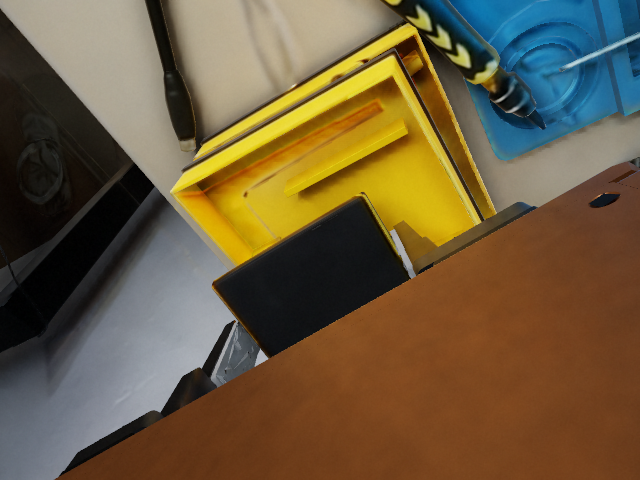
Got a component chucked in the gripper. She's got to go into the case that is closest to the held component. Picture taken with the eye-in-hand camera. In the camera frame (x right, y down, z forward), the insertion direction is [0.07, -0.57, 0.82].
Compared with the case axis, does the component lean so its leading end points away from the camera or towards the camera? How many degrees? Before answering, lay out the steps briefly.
Leading end at (344, 322)
10 mm back along its center line: (347, 337)
If it were straight, that would be at (343, 341)
The difference has a component of 3.8 px towards the camera
At about 1.82 px/mm, that's 3.8 / 1.82 = 2.1 mm
Its rear end leans asin(2.1 / 10) = 12° that way, so its leading end points away from the camera
Final answer: 12° away
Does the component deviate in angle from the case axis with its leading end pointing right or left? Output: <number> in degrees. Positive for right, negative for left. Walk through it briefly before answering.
Leading end at (344, 322)
10 mm back along its center line: (347, 337)
If it were straight, that would be at (343, 341)
The difference has a component of 3.5 px right
At about 2.61 px/mm, that's 3.5 / 2.61 = 1.3 mm
Its rear end leans asin(1.3 / 10) = 7° that way, so its leading end points left
Final answer: -7
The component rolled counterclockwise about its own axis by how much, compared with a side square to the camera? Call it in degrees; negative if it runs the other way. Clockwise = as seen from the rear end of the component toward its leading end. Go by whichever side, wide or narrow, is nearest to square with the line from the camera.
21
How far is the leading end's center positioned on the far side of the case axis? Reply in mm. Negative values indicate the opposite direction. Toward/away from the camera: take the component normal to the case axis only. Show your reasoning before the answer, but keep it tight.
Leading end at (344, 322), case at (376, 280)
Gap along the axis ≈ 17.0 mm
Pushed straight in, it lands at (345, 294)
Its miss has a component of 14.0 px away from the camera
Scale that way ≈ 1.78 px/mm
Offset = 14.0 / 1.78 = 7.9 mm
Final answer: 7.9
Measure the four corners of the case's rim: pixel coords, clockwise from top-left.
(175, 194), (390, 61), (543, 352), (367, 408)
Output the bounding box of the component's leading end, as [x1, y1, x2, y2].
[209, 189, 464, 428]
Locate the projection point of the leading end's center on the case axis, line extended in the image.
(377, 308)
